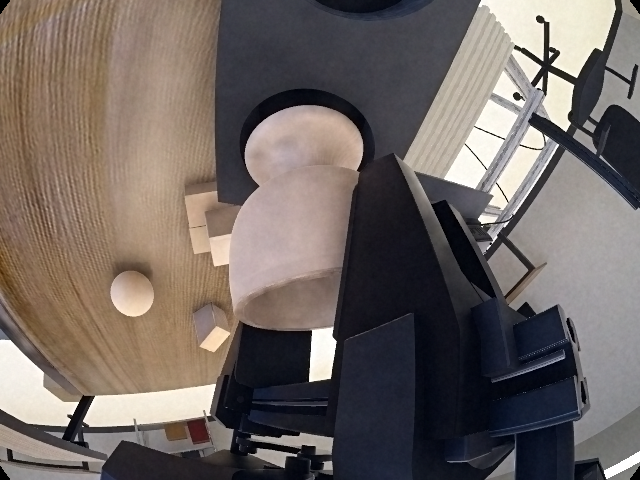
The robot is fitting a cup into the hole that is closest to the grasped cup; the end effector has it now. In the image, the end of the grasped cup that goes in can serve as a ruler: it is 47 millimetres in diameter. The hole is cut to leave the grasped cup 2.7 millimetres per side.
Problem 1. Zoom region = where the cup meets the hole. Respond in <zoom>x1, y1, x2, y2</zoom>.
<zoom>130, 20, 500, 390</zoom>
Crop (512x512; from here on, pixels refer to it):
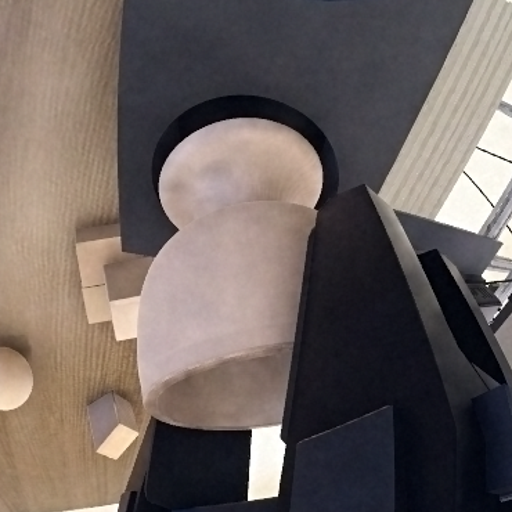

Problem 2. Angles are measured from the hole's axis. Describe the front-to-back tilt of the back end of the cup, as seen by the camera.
Leaning away from the camera

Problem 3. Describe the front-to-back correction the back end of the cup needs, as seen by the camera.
Leaning toward the camera

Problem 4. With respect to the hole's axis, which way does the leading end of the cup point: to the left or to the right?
Left

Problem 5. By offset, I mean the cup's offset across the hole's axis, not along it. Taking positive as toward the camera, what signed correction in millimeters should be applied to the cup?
-2.3 mm

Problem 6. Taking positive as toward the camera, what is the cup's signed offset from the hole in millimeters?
+2.3 mm

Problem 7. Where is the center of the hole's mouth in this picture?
(243, 183)

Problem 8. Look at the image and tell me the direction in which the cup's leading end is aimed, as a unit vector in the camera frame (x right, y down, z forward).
[-0.14, -0.85, 0.51]

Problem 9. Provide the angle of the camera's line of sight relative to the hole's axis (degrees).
34°

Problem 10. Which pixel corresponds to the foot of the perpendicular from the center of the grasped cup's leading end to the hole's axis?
(242, 192)

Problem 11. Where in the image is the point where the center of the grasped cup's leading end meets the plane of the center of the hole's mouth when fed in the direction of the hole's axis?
(242, 176)

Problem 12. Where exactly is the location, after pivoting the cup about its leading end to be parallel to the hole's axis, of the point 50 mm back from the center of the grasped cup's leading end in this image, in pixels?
(218, 350)

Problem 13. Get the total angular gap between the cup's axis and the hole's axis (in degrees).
12°
